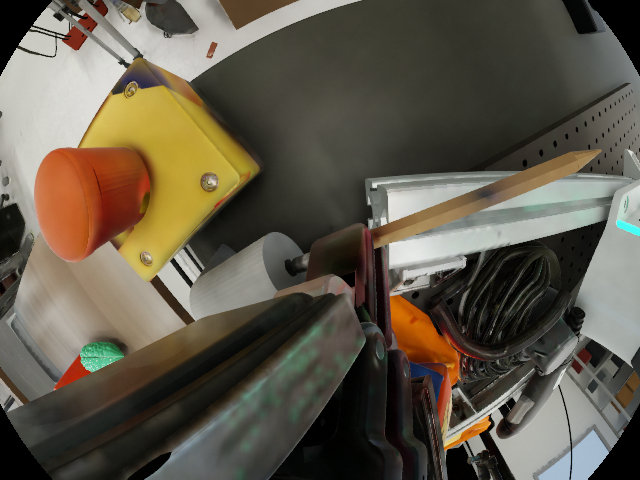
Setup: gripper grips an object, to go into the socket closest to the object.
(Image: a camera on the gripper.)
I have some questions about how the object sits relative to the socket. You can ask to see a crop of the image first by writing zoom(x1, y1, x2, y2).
zoom(240, 220, 340, 320)
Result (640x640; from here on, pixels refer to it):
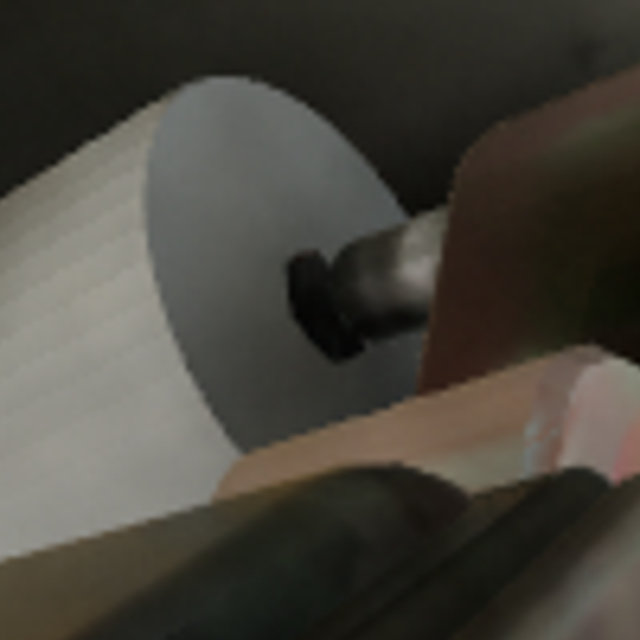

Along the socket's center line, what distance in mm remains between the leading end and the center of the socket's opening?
1.5 mm

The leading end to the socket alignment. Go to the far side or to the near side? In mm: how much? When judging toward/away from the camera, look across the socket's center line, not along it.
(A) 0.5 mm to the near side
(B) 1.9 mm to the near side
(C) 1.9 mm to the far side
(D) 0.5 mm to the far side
B

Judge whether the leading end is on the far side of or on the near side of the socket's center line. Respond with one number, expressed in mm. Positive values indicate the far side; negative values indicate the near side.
1.9

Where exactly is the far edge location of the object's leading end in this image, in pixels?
(387, 282)

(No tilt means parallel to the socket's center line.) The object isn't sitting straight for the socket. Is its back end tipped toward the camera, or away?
Toward

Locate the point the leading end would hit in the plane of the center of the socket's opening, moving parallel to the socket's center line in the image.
(341, 304)

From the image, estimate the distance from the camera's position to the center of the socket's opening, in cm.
9.9 cm

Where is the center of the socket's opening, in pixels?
(325, 306)

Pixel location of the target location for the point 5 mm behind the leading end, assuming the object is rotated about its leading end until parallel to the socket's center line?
(422, 263)

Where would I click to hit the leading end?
(359, 295)

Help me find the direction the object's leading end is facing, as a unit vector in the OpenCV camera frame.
[-0.81, 0.32, 0.48]
